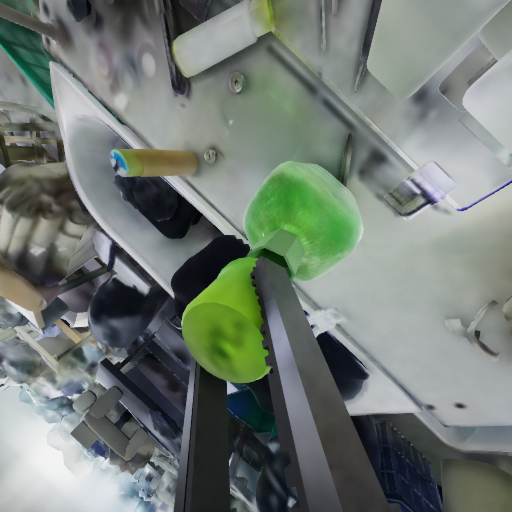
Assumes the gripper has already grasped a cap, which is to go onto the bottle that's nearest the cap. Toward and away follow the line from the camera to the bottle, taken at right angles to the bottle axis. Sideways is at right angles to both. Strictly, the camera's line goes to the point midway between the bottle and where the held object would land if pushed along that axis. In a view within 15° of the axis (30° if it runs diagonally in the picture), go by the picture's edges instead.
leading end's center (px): [252, 293]
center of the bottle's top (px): [266, 271]
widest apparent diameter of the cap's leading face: 77 px
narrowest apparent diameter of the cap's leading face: 63 px
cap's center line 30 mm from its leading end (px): [219, 336]
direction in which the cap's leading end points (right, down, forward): [0.34, -0.29, 0.89]
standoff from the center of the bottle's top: 17.3 mm
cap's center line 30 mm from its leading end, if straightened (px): [216, 344]
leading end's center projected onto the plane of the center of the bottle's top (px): [264, 274]
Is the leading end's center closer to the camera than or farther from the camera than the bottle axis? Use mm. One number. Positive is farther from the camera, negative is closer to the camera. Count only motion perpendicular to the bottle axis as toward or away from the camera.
2.9
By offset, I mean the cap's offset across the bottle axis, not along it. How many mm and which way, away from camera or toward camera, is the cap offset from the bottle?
2.9 mm away from the camera.
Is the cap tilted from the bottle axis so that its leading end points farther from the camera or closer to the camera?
farther
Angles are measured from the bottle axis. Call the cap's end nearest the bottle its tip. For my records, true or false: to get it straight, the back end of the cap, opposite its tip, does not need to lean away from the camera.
False
